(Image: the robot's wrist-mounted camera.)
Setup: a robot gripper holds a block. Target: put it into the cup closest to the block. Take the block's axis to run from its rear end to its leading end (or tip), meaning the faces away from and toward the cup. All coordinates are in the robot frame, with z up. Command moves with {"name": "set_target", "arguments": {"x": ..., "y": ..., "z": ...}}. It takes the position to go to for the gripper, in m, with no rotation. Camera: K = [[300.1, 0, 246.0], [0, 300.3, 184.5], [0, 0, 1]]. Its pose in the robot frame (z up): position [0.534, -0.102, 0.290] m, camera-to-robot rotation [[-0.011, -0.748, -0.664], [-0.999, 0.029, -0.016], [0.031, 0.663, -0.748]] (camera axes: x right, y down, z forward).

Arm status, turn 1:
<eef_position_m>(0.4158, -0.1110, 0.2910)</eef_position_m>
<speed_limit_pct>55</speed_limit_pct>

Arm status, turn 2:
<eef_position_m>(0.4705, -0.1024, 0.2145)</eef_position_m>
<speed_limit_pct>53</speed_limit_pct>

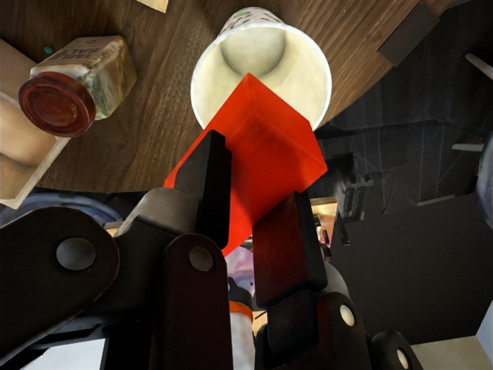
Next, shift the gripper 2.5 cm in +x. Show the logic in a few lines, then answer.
Now at (0.4705, -0.1024, 0.2145)
Move by (0.0250, 0.0000, 0.0000)
x: 0.4705 + 0.0250 = 0.4955
y: -0.1024 + 0.0000 = -0.1024
z: 0.2145 + 0.0000 = 0.2145
=> {"name": "set_target", "arguments": {"x": 0.4955, "y": -0.1024, "z": 0.2145}}
